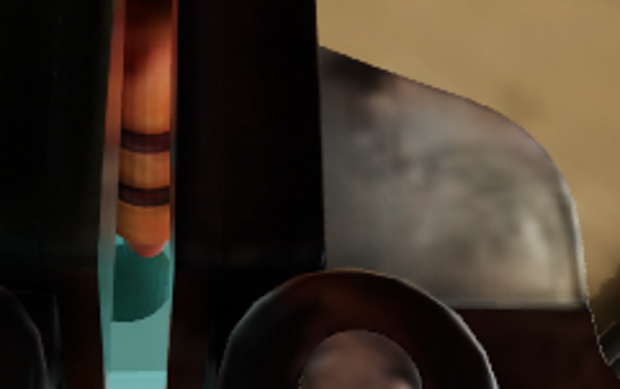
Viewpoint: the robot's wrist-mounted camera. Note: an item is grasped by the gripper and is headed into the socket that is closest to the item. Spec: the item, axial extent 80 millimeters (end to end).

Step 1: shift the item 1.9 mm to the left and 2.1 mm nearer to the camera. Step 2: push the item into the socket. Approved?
No. Tilt the item's rear end 3° to the right, pivoting on its leading end. Then make that move, and slide it straight in.
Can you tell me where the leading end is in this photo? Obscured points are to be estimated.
(146, 243)
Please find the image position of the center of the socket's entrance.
(120, 275)
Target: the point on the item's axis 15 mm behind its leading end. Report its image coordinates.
(148, 128)
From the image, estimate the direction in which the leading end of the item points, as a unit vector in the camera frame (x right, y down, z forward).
[0.02, 0.69, 0.72]
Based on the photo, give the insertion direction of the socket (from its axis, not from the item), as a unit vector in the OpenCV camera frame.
[-0.04, 0.70, 0.72]
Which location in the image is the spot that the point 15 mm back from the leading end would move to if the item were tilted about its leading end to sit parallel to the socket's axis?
(160, 127)
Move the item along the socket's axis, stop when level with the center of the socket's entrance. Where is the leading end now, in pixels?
(145, 257)
